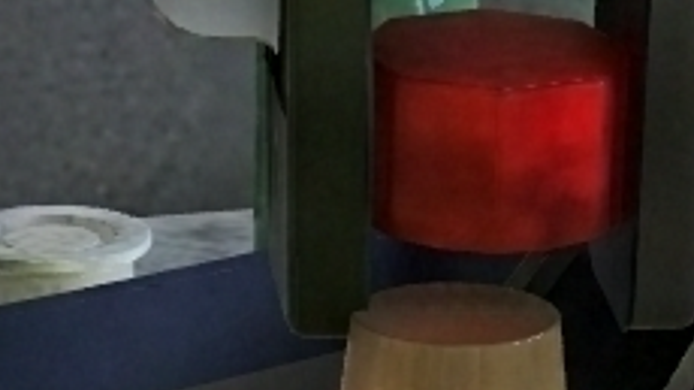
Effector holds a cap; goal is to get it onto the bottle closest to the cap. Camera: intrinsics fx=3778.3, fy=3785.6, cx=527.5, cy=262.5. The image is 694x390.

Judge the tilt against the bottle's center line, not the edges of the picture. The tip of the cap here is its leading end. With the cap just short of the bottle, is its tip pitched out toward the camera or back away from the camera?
Back away from the camera

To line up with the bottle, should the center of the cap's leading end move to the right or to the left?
Left

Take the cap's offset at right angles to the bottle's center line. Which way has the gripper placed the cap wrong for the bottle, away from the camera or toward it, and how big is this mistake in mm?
Away from the camera, 9.2 mm.

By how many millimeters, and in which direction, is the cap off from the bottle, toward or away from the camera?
9.2 mm away from the camera
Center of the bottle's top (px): (456,312)
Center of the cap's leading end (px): (486,205)
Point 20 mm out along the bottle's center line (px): (461,88)
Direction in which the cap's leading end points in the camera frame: [-0.04, 0.94, 0.34]
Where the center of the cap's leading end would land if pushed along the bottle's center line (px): (484,281)
